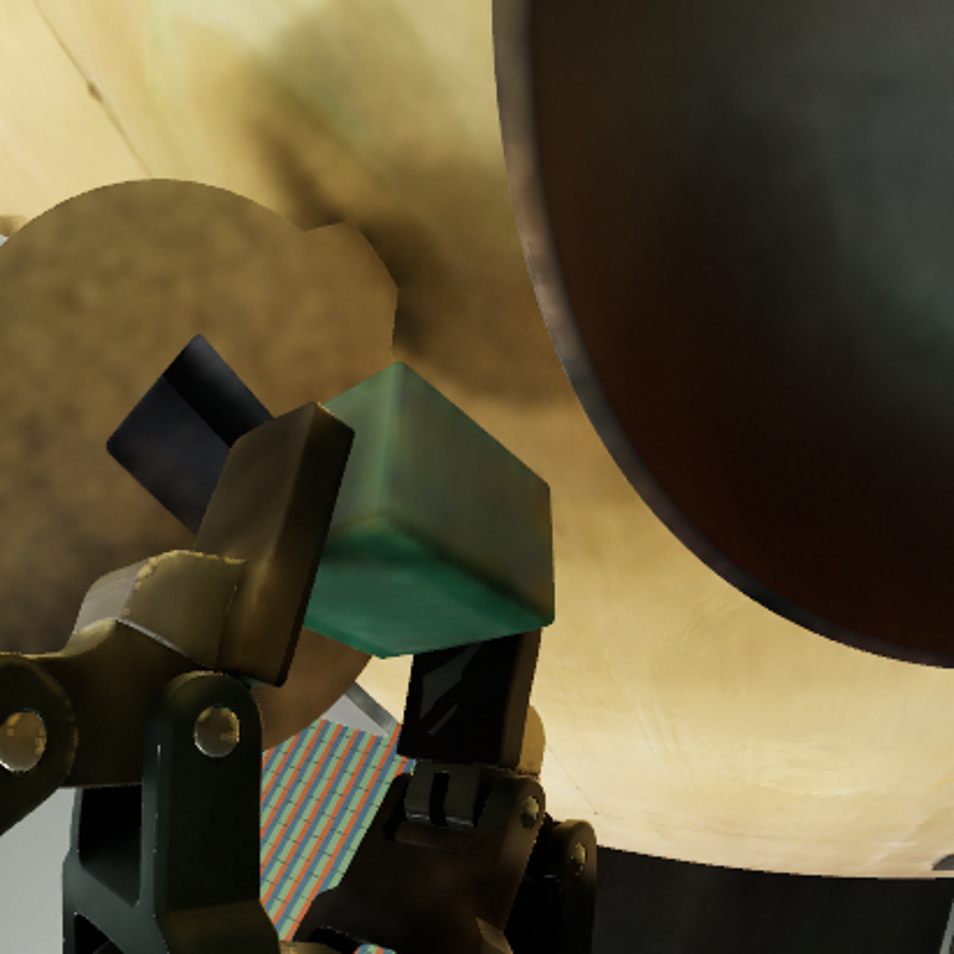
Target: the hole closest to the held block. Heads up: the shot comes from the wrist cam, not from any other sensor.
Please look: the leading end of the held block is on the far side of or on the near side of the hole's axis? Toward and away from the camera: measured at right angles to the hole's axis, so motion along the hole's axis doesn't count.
far side

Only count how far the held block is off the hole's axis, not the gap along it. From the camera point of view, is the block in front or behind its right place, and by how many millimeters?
Behind, 6.5 mm

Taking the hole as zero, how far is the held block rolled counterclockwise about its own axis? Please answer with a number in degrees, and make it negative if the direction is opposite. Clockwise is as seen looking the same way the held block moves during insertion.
12

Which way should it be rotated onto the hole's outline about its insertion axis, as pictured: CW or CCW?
CW

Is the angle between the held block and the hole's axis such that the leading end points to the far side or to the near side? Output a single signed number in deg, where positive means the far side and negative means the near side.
-1

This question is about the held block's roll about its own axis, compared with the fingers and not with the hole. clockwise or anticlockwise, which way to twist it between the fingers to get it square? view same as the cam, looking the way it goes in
clockwise

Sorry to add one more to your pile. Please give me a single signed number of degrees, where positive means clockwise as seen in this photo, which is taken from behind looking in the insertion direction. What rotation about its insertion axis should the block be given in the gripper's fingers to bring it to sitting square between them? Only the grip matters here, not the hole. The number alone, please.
2

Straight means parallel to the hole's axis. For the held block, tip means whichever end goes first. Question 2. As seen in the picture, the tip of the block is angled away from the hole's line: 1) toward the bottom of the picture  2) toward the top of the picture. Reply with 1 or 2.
1

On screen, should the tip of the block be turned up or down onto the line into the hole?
up

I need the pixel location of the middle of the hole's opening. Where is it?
[230, 467]

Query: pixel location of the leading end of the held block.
[312, 560]

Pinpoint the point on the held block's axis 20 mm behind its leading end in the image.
[397, 531]

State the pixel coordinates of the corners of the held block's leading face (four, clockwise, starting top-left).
[239, 447], [393, 541], [380, 661], [203, 583]

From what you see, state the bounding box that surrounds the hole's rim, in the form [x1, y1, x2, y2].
[102, 330, 331, 598]

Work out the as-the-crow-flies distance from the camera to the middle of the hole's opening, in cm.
12.2 cm

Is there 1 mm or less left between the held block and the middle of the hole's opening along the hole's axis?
no

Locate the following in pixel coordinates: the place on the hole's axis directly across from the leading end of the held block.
[281, 461]

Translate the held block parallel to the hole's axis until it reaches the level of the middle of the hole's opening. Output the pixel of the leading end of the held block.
[259, 557]
